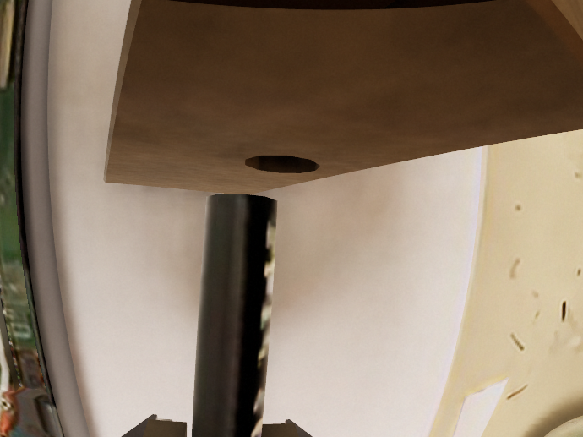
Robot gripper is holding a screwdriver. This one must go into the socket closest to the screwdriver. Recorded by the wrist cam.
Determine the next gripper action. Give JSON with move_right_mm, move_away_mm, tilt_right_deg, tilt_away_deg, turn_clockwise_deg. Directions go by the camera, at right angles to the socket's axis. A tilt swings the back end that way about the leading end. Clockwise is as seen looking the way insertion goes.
{"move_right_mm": 5.0, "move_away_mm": 0.4, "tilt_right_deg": 0, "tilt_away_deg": -1, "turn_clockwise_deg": 0}

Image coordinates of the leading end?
(243, 198)

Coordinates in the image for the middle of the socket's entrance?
(282, 165)

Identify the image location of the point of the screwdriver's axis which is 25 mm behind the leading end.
(231, 379)

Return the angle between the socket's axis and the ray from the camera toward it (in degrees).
78 degrees

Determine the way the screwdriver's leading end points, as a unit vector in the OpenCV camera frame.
[0.06, -1.00, -0.02]

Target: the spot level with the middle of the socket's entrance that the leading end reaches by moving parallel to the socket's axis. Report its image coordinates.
(245, 162)

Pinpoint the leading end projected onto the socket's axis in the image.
(281, 200)
